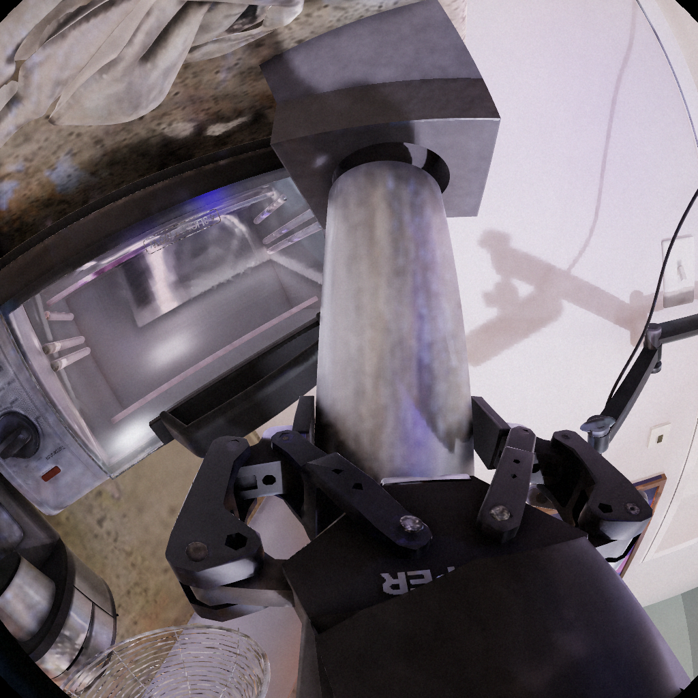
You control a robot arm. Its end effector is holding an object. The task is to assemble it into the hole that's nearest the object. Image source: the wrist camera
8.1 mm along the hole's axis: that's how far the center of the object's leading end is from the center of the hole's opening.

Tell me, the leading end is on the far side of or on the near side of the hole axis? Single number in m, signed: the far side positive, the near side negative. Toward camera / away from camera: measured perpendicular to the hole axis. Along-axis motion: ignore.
+0.007

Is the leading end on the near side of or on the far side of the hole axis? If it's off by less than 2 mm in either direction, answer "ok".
far side

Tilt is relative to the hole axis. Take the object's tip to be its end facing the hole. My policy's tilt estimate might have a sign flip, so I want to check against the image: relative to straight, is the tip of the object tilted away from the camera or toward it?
The tip is tilted away from the camera.
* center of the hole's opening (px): (391, 182)
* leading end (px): (385, 199)
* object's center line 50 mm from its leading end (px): (389, 268)
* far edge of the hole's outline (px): (393, 212)
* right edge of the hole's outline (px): (449, 179)
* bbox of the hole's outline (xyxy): [332, 142, 449, 212]
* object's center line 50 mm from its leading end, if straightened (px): (390, 271)
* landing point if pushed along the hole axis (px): (384, 189)
